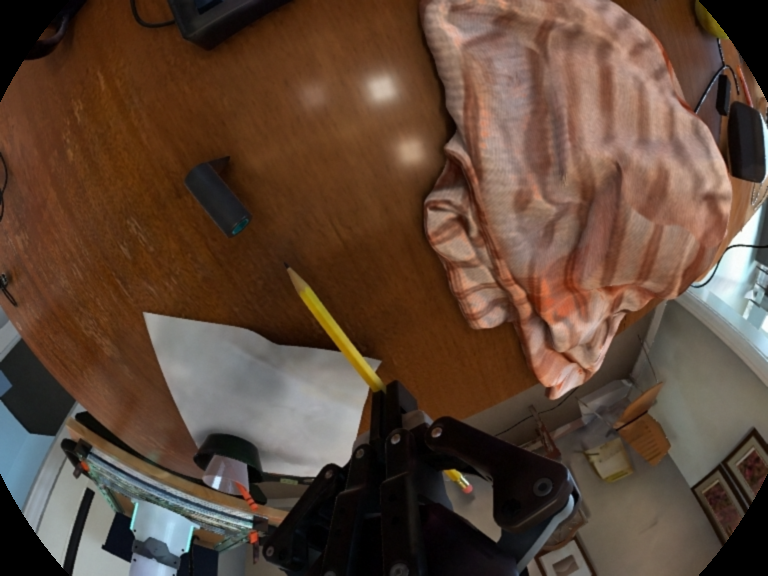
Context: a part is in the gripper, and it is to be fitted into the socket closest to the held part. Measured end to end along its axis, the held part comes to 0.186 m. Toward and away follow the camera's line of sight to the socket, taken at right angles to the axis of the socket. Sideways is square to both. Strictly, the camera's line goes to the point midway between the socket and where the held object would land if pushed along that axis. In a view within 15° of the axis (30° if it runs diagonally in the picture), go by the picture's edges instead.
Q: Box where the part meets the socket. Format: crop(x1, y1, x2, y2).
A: crop(220, 170, 350, 300)
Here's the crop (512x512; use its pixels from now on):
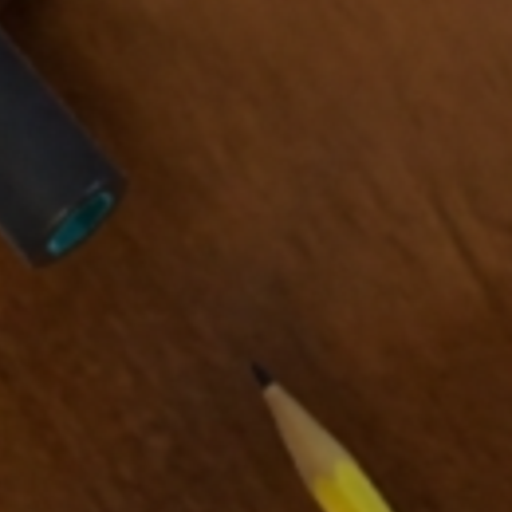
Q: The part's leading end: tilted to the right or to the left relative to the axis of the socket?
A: right
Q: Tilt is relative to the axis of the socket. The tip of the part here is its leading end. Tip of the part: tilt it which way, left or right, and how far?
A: 8° to the left
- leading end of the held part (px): (250, 360)
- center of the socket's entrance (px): (80, 223)
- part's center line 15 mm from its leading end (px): (315, 452)
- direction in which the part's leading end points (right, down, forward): [-0.58, -0.81, -0.08]
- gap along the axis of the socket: 29.3 mm
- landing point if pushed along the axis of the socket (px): (109, 201)
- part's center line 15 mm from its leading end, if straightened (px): (327, 443)
